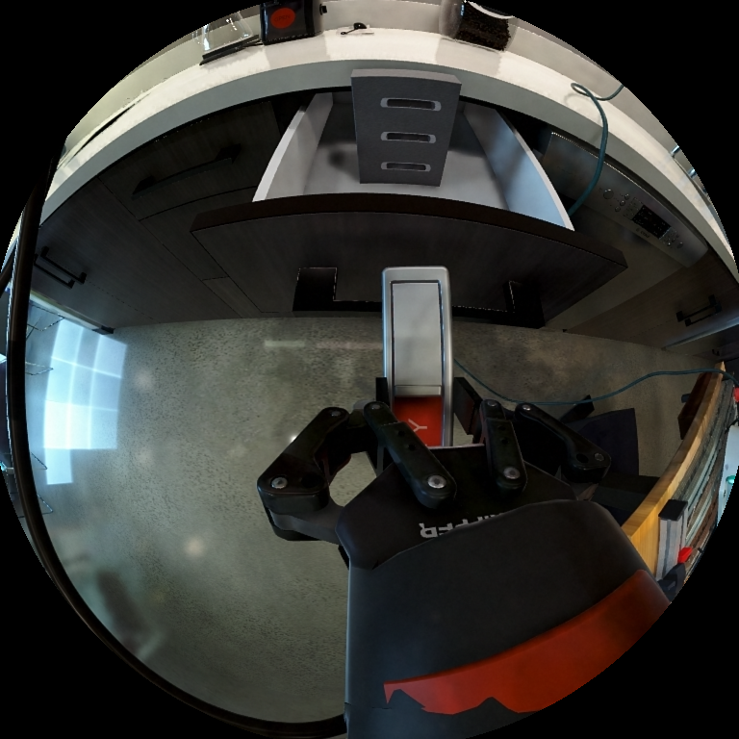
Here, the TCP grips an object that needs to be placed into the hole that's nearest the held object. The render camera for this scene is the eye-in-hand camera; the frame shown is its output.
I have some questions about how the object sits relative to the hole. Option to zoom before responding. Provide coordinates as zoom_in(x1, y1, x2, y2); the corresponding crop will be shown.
zoom_in(160, 60, 620, 520)
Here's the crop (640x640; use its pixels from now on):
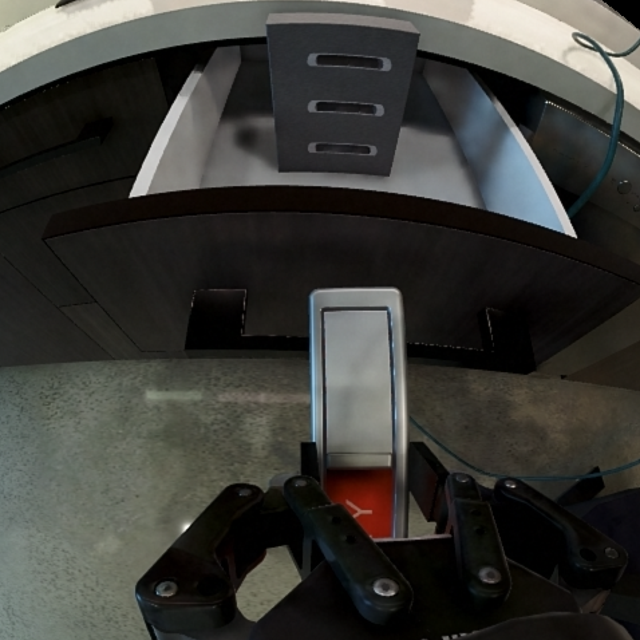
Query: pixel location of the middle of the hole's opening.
[346, 107]
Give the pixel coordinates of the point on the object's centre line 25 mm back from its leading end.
[357, 334]
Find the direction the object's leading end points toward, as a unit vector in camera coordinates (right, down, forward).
[-0.01, -1.00, 0.02]
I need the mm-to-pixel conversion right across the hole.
1.2
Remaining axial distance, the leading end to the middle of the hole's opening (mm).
Unclear at this size: roughly 175 to 210 mm. A closer look would help.
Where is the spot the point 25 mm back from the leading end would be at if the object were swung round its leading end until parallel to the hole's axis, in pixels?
[357, 331]
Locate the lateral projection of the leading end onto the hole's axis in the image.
[369, 289]
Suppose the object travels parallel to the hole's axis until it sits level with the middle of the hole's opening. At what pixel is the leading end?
[336, 106]
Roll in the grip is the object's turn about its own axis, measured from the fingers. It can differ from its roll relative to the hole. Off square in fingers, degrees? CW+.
-9°
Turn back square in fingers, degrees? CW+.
+9°
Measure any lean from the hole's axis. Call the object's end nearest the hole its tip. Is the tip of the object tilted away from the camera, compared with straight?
No
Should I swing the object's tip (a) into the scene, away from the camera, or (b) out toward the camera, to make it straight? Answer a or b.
a
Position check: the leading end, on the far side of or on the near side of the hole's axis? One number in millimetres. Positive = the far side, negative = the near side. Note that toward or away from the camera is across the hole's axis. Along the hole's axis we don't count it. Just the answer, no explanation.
-2.0
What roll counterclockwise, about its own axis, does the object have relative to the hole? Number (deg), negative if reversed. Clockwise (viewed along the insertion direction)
7
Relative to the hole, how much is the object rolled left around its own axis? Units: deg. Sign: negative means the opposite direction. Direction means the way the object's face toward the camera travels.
7
